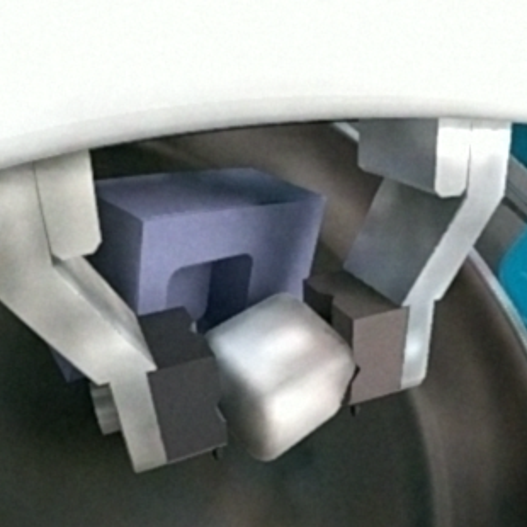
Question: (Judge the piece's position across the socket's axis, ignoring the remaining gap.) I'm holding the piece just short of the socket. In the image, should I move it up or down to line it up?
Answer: up
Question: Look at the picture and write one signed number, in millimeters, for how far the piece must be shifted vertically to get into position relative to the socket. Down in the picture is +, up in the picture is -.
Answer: -2 mm
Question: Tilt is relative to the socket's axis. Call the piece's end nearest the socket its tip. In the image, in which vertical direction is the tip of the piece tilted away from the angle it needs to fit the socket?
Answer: Up
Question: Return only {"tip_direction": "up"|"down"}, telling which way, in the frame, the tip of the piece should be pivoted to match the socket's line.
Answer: {"tip_direction": "down"}
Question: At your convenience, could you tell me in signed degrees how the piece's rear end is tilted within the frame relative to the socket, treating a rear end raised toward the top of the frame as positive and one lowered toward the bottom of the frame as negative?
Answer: -11°
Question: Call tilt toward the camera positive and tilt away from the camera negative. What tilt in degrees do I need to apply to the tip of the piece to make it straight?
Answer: -7°
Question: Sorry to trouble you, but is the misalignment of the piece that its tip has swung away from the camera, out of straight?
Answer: No
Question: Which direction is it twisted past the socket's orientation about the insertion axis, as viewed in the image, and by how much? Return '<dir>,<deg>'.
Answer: counterclockwise,17
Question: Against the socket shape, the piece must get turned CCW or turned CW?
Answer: CW
